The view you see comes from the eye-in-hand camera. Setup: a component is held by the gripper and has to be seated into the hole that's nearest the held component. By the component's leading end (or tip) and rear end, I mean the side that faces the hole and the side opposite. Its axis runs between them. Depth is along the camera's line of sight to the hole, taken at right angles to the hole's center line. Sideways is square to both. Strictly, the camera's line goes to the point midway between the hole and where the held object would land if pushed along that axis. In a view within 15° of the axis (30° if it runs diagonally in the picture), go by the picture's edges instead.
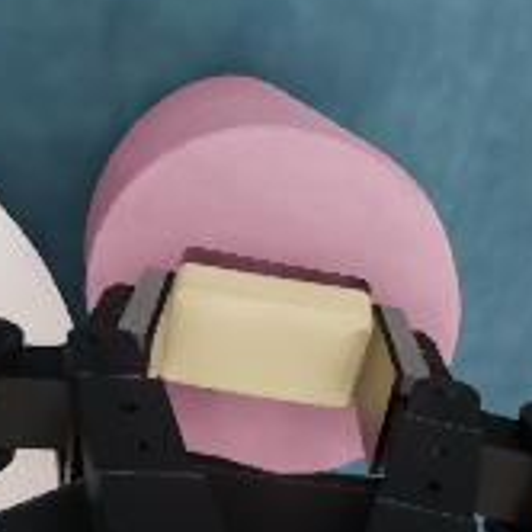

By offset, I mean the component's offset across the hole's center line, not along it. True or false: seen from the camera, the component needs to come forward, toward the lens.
False
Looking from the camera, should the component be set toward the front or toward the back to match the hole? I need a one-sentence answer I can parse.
It should be set toward the back.
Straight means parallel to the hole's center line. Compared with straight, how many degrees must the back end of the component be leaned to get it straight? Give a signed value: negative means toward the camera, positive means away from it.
-9°
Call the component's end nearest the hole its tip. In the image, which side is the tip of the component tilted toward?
Left
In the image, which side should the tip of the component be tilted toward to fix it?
Right
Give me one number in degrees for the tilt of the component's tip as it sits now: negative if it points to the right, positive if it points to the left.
+10°
